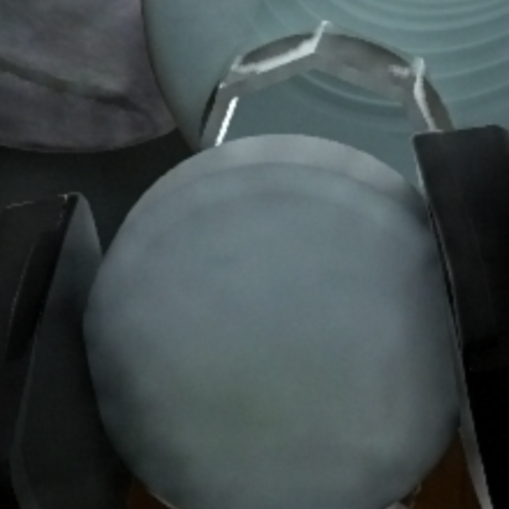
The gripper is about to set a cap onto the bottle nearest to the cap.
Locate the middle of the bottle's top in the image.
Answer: [320, 179]
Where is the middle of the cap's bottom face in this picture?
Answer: [284, 311]
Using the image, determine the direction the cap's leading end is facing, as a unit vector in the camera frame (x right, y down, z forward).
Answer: [0.00, -0.24, 0.97]
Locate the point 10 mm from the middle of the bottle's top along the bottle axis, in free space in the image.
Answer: [303, 229]
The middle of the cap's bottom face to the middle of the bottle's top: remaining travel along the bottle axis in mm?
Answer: 21 mm
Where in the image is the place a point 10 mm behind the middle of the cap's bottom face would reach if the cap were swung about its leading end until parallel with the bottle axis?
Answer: [262, 379]
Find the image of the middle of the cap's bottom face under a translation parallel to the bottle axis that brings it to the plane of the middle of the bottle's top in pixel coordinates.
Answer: [322, 195]
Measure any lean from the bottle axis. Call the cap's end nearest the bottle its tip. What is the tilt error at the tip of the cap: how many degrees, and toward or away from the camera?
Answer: 14.3° away from the camera
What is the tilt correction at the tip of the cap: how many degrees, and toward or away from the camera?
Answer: 14.3° toward the camera
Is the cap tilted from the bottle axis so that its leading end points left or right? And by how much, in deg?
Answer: left, 3.4°
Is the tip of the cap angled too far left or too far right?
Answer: Too far left
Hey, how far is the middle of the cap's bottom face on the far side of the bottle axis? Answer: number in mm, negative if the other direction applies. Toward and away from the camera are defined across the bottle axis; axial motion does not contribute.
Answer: 2
